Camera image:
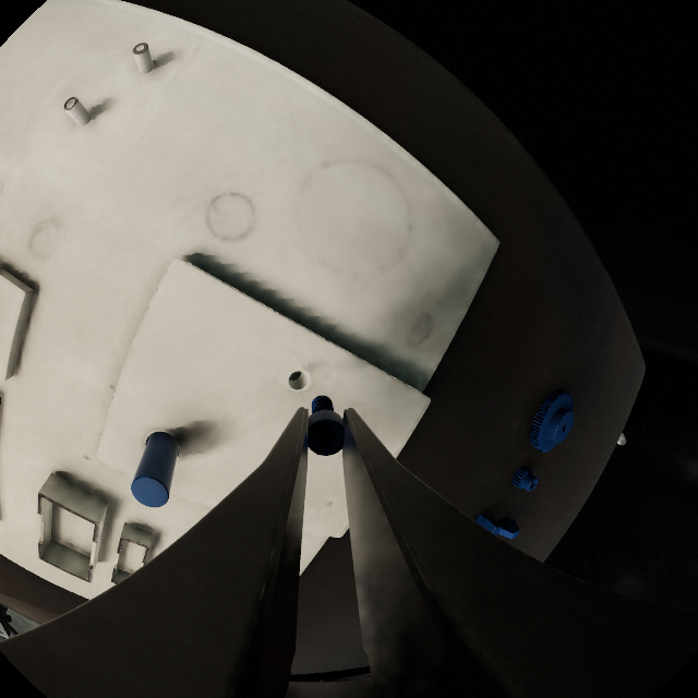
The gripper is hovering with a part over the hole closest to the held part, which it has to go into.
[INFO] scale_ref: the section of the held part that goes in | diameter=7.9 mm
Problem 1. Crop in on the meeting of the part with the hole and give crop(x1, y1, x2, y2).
crop(270, 340, 390, 460)
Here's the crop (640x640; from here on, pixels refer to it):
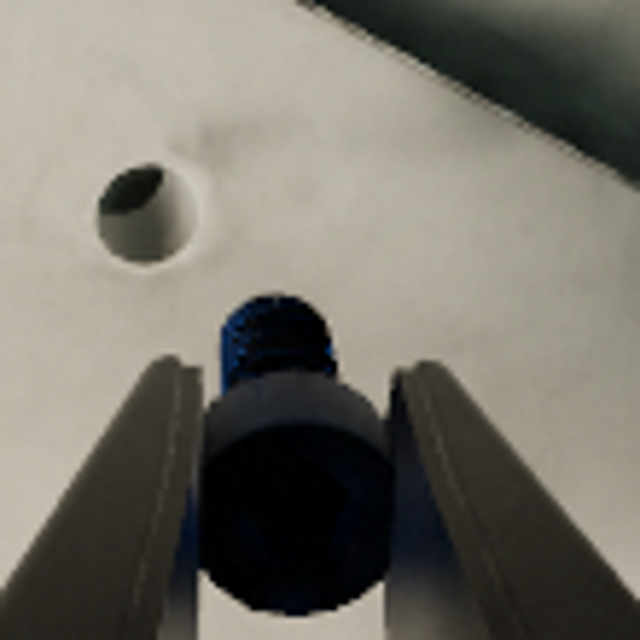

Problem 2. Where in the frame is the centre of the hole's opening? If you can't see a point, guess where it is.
(148, 215)

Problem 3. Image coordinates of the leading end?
(274, 343)

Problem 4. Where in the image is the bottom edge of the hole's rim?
(151, 264)

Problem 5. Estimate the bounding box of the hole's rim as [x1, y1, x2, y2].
[98, 166, 198, 264]

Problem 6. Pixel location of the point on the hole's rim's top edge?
(146, 166)

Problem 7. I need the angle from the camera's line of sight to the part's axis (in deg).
21.3 degrees

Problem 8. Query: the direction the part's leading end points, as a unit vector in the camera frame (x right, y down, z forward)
[-0.13, -0.19, 0.97]

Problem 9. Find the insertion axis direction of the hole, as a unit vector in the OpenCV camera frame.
[-0.35, -0.22, 0.91]

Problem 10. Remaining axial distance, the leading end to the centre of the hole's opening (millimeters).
30.1 mm

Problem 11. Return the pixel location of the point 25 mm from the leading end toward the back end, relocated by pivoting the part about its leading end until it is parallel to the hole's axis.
(396, 507)

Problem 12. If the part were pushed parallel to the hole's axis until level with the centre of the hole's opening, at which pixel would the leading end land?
(178, 209)

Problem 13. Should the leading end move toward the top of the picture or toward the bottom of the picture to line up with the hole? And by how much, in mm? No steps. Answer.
down, 0.2 mm

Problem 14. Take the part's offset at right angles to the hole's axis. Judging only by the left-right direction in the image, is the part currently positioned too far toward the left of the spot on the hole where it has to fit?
No

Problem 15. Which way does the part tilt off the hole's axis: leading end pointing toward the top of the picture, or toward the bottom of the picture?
down

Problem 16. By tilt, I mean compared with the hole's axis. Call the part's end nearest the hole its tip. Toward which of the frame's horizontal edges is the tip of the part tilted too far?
Toward the bottom edge

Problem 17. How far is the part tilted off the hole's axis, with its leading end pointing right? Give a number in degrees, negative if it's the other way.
13.3

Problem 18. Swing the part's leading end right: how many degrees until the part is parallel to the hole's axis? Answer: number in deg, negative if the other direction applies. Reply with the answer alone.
-13.3
